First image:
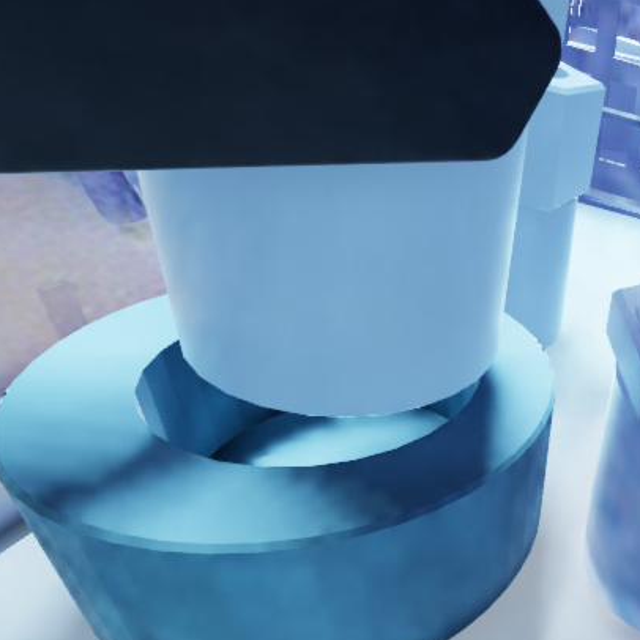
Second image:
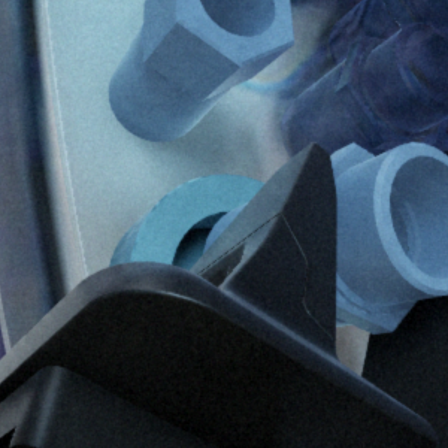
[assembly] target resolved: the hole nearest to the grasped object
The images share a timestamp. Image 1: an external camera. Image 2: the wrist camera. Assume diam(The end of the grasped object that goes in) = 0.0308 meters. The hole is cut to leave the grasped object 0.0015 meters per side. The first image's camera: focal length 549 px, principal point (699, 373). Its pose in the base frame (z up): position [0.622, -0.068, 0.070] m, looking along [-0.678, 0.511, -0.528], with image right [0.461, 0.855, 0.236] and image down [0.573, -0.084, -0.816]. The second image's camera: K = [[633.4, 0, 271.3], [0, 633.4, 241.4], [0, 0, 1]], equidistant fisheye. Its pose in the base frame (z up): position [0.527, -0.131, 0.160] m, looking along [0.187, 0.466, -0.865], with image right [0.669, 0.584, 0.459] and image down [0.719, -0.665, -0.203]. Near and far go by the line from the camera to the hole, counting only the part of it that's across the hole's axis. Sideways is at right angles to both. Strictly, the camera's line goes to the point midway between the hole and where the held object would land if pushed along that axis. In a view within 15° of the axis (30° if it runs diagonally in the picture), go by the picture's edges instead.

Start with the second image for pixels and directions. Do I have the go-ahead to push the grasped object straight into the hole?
Not yet. Swing the grasped object's tail end 4.2 deg toward the viewer, pivoting on its leading end. Shift the grasped object 3.5 mm toward the viewer. Then guide it straight in.
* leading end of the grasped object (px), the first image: (359, 332)
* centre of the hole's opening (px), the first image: (330, 368)
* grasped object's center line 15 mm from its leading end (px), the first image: (355, 213)
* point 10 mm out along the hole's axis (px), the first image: (319, 294)
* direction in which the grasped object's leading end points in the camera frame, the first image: [-0.31, 0.78, 0.54]
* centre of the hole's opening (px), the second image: (238, 280)
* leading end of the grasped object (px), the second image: (260, 270)
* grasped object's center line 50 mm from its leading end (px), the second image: (411, 224)
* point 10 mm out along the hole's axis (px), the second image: (257, 273)
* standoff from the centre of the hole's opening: 5.5 mm
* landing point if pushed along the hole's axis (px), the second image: (250, 274)
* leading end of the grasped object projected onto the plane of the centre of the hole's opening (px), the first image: (363, 371)
